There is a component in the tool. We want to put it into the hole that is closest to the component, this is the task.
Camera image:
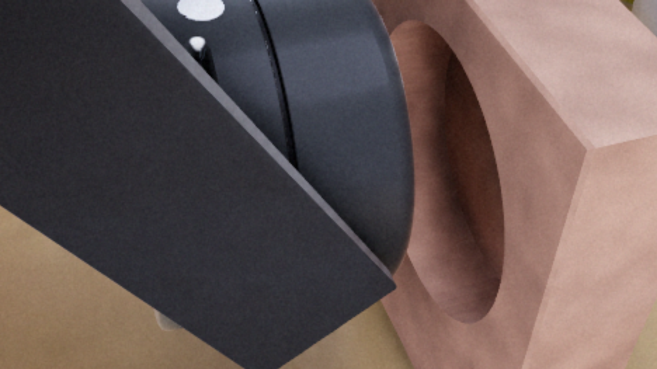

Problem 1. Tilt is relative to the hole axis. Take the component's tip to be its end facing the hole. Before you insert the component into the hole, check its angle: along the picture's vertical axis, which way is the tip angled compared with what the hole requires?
Down
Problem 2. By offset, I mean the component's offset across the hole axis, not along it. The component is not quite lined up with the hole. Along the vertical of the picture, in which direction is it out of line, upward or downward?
Upward
